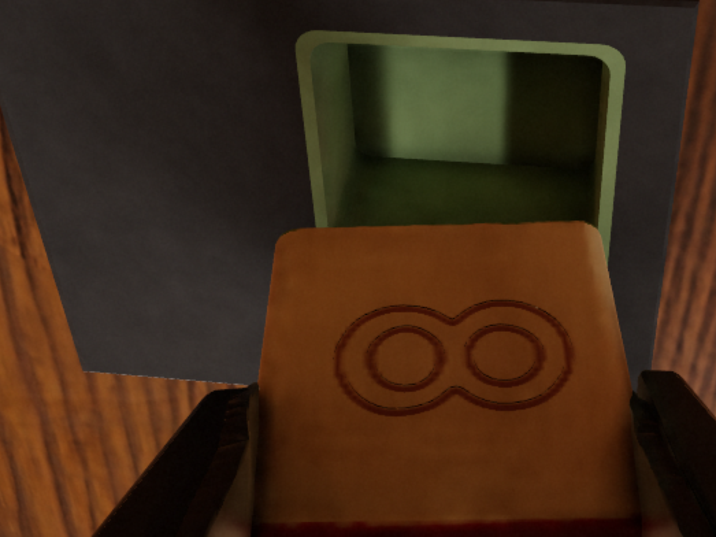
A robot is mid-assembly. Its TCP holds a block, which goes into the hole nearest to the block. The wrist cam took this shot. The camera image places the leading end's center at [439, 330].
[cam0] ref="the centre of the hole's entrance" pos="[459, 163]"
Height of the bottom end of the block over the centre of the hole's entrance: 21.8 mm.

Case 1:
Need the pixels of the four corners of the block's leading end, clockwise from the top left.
[273, 225], [601, 215], [582, 421], [300, 429]
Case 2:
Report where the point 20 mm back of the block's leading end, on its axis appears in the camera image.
[446, 518]
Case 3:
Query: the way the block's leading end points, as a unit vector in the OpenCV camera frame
[-0.02, -0.55, 0.83]
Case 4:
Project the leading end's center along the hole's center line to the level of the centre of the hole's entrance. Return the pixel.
[461, 180]
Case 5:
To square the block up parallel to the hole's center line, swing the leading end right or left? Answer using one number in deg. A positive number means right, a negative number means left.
8.0
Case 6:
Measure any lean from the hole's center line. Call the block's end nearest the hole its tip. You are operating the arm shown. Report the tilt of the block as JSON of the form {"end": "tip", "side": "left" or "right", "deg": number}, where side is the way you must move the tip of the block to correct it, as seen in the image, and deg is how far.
{"end": "tip", "side": "right", "deg": 8.0}
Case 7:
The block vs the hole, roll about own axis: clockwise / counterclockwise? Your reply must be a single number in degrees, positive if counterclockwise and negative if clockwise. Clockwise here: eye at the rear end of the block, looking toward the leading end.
-0.5
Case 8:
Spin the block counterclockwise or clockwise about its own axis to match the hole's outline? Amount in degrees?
Counterclockwise, 0.5°
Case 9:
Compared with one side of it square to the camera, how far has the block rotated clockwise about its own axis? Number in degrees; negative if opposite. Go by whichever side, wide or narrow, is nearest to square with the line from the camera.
0.7
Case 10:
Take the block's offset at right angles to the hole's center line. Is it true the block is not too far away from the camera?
No
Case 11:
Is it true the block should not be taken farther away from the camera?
Yes
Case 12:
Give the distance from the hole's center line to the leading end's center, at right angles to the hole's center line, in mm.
3 mm
